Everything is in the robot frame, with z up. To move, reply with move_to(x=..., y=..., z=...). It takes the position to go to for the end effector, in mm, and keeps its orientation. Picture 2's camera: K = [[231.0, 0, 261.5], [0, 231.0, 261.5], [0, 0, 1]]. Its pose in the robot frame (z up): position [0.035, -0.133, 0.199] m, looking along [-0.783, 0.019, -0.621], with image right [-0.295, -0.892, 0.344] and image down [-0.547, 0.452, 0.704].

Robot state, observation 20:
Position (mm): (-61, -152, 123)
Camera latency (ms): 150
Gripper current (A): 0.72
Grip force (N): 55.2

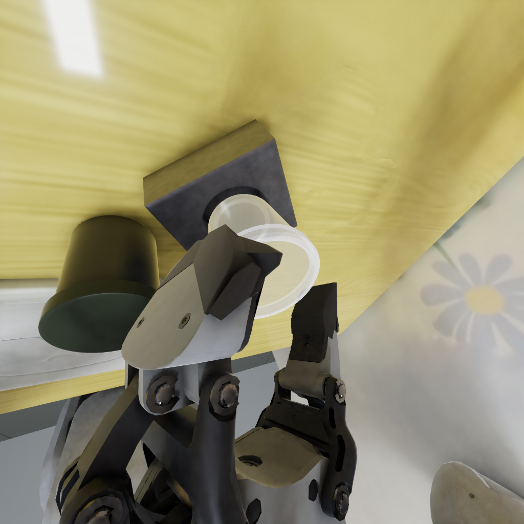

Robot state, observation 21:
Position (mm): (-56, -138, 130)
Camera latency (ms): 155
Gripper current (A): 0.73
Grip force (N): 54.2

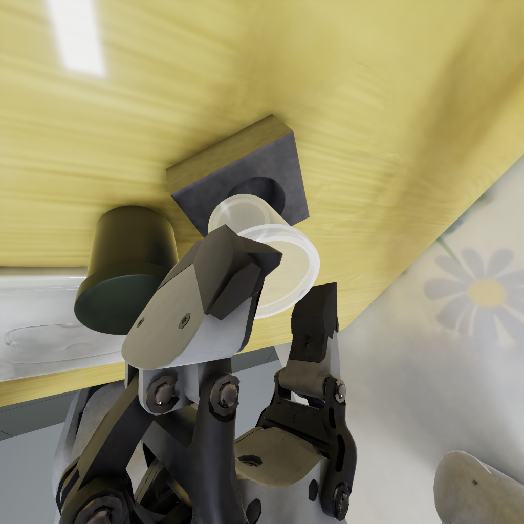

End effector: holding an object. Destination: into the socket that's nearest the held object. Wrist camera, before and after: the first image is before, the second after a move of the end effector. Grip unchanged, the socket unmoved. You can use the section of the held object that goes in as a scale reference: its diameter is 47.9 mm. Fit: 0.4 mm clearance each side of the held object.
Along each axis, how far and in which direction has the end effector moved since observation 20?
(5, 14, 7)

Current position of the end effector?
(-56, -138, 130)
